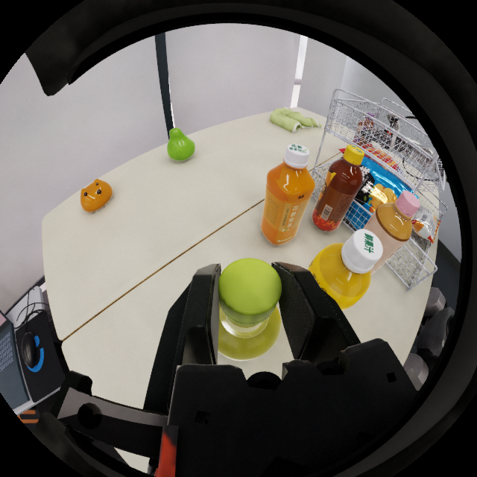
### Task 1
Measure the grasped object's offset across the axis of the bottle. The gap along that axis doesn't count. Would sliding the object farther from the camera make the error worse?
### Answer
Yes
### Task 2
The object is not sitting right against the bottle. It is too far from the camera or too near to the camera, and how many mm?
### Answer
Too far from the camera, by 2.0 mm.
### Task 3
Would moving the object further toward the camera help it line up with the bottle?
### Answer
Yes
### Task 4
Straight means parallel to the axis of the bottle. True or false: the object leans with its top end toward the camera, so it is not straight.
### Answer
False
